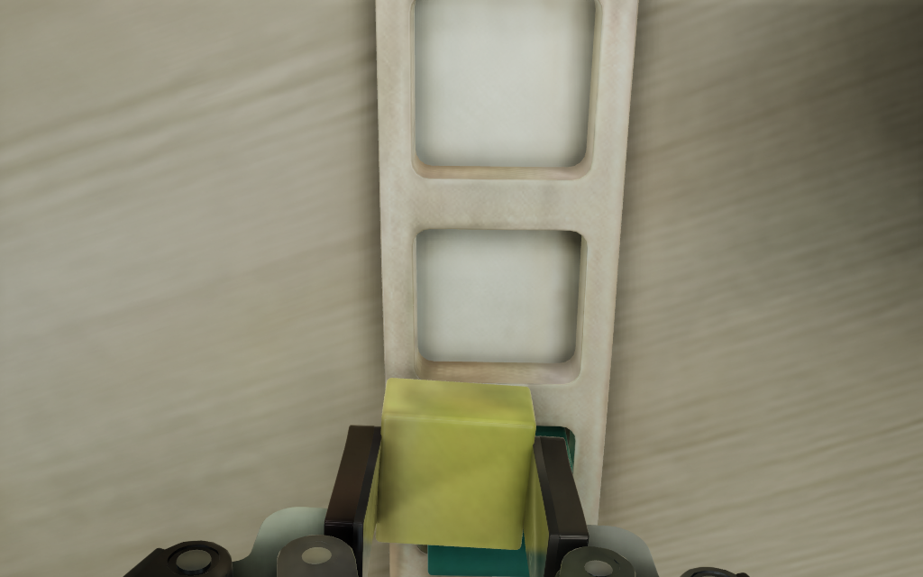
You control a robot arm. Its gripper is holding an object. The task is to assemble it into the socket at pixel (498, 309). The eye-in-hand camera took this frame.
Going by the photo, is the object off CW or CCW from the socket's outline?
It's off 3.9° CW.
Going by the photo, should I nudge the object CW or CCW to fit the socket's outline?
Nudge it 3.9° CCW.
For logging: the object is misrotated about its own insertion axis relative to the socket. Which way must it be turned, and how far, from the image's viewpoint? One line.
counterclockwise 3.9 degrees
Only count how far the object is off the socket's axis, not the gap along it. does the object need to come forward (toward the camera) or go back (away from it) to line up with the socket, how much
forward, 25.8 mm
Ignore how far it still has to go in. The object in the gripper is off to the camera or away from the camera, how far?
Away from the camera, 25.8 mm.
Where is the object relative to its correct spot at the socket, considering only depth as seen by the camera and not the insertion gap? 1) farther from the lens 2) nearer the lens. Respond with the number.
1
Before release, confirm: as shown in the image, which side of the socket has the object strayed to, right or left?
Left
